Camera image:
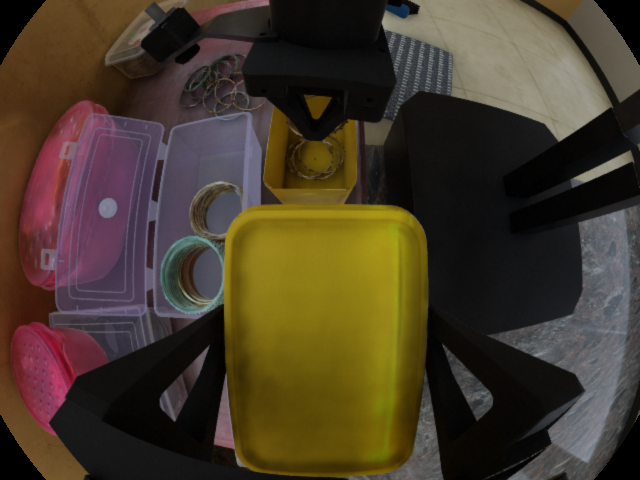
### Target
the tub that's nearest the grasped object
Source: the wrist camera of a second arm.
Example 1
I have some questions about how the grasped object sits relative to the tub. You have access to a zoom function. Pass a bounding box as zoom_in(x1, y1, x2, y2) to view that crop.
zoom_in(240, 20, 460, 240)
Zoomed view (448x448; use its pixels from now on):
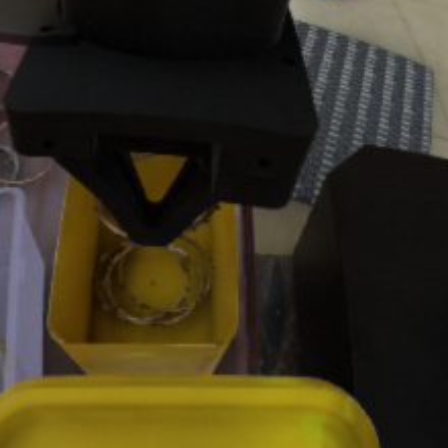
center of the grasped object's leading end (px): [158, 193]
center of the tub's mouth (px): [147, 222]
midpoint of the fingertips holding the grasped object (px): [150, 238]
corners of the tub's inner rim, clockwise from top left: [77, 131], [229, 132], [235, 348], [48, 344]
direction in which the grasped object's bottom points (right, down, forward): [0.14, 0.27, 0.95]
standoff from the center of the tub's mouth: 20.6 mm
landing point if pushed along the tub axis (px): [159, 218]
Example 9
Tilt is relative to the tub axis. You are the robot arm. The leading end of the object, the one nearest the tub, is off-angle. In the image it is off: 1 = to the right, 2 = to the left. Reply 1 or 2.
1
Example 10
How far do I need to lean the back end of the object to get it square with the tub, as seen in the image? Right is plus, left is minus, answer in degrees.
7.1°
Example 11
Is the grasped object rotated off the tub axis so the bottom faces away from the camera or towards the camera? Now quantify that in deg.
towards, 7.6°
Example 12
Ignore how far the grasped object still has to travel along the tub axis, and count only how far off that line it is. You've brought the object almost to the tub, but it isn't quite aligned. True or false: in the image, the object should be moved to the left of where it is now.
True
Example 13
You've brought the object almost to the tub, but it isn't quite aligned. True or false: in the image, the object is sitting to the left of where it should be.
False
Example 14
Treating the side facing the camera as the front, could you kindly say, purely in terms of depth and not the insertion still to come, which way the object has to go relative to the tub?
Toward the front
